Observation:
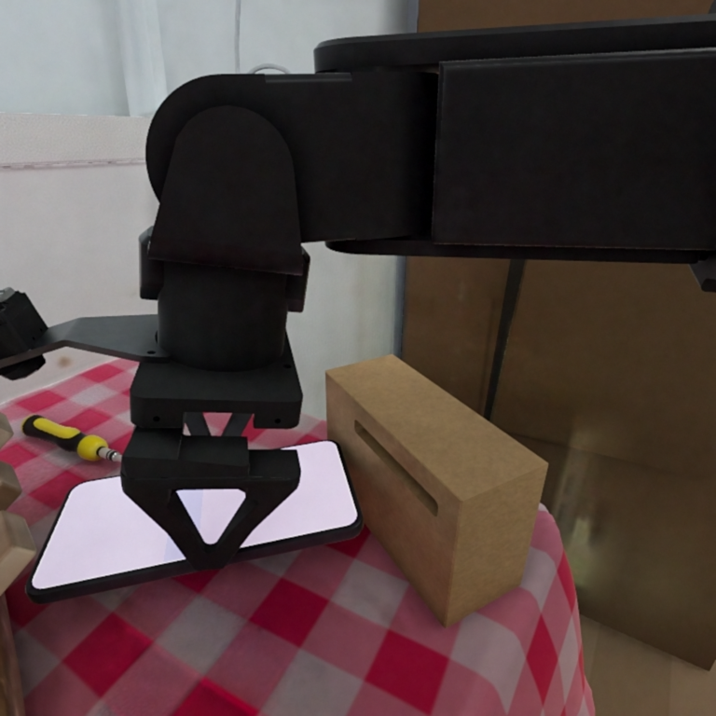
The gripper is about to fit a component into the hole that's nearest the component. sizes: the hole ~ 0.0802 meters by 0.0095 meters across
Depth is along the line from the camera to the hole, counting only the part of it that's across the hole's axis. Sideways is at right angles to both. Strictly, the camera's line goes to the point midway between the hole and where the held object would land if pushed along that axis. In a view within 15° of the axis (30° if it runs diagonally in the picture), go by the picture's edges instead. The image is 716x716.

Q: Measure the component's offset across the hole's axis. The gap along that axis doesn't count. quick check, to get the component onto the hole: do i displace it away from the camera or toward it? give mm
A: toward the camera, 41.1 mm
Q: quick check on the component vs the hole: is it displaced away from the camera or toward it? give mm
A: away from the camera, 41.1 mm
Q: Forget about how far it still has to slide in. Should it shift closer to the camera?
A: Yes
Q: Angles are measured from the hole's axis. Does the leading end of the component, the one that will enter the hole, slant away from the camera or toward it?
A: toward
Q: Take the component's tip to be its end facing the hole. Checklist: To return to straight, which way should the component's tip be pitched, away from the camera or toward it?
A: The tip should be pitched 13° away from the camera.
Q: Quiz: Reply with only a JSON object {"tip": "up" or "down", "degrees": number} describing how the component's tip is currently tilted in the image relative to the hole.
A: {"tip": "down", "degrees": 9}
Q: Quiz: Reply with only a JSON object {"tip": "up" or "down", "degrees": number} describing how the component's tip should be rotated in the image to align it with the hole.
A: {"tip": "up", "degrees": 9}
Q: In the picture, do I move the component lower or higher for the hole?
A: Move it higher in the picture.
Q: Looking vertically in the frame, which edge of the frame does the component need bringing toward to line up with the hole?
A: The top edge
